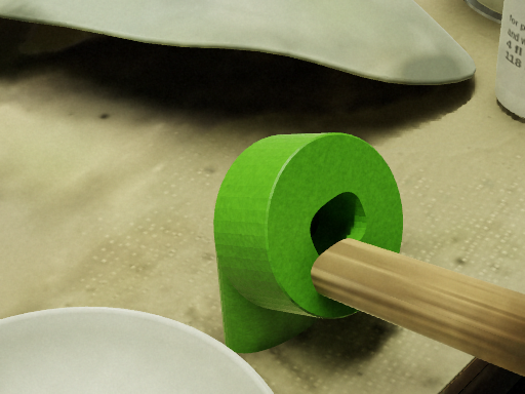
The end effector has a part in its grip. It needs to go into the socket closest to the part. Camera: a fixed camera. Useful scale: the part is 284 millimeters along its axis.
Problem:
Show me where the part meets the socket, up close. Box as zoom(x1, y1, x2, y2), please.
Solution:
zoom(205, 74, 525, 394)
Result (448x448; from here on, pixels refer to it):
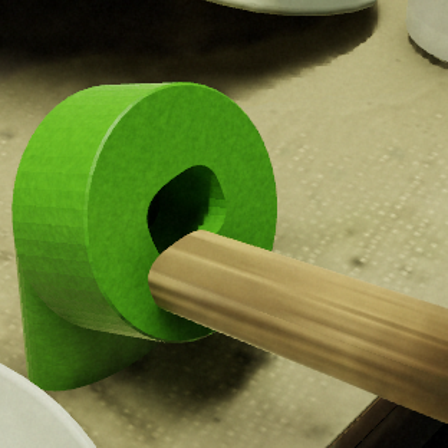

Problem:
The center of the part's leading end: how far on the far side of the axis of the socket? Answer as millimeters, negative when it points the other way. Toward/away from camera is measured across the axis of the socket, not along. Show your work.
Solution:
Leading end at (184, 269), socket at (187, 212)
Gap along the axis ≈ 5.3 mm
Pushed straight in, it lands at (169, 267)
Its miss has a component of 12.9 px to the near side
Scale that way ≈ 3.03 px/mm
Offset = 12.9 / 3.03 = 4.3 mm
Answer: -4.3

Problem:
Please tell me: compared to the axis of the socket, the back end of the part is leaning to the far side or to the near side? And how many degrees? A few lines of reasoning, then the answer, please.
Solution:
If it were straight, the part would be seen about 42° from end-on
It's seen about 42° from end-on
Its back end leans 42 - 42 = 0°
Answer: 0 degrees

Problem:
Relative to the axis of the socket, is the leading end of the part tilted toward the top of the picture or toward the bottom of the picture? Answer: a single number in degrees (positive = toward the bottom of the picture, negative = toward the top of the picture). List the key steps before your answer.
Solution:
Leading end at (184, 269)
50 mm back along its center line: (332, 323)
If it were straight, that would be at (340, 287)
The difference has a component of 36.3 px toward the bottom of the picture
At about 4.66 px/mm, that's 36.3 / 4.66 = 7.8 mm
Its back end leans asin(7.8 / 50) = 9° that way, so its leading end points toward the top of the picture
Answer: -9
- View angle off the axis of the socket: 42 degrees
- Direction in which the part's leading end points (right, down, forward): [-0.58, -0.18, 0.79]
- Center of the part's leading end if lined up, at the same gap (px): (202, 213)
